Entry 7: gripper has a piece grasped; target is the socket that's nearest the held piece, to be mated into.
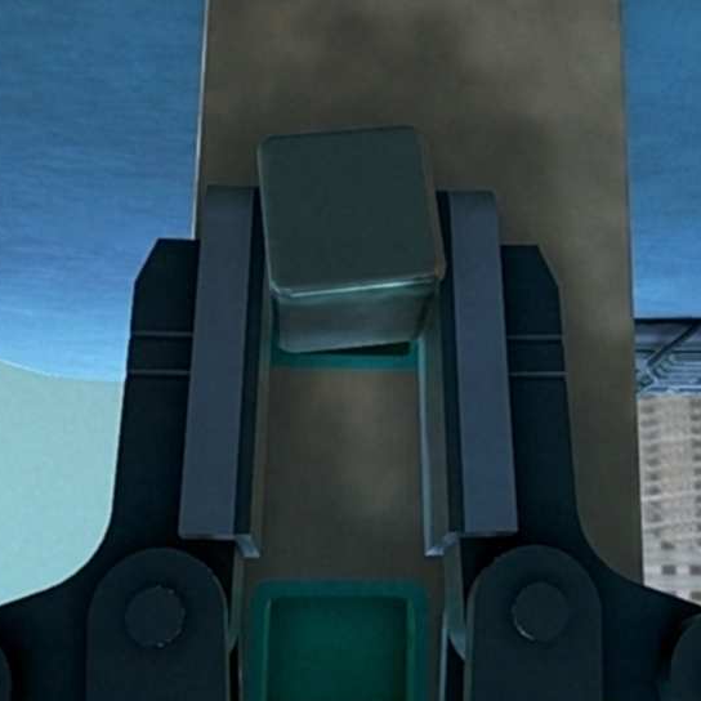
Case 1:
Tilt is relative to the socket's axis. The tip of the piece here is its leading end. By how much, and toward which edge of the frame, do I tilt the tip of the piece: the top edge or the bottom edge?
7° toward the top edge

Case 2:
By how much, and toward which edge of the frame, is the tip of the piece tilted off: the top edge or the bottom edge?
7° toward the bottom edge

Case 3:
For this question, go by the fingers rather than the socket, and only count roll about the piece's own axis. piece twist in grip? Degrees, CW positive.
-7°

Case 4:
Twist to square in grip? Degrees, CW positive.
+7°

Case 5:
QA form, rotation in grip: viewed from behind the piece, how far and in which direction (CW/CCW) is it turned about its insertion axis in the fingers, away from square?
7° CCW

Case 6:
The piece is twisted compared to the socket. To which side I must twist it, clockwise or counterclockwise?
Clockwise

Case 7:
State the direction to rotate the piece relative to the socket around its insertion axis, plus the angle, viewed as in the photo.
clockwise, 8°

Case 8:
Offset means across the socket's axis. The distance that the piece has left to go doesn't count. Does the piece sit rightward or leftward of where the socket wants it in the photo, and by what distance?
Leftward, 0.7 mm

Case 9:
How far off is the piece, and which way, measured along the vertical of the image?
2.2 mm toward the bottom

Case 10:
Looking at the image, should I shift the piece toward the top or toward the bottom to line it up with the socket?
Shift it toward the top of the image.

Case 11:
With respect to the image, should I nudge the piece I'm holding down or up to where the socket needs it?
up
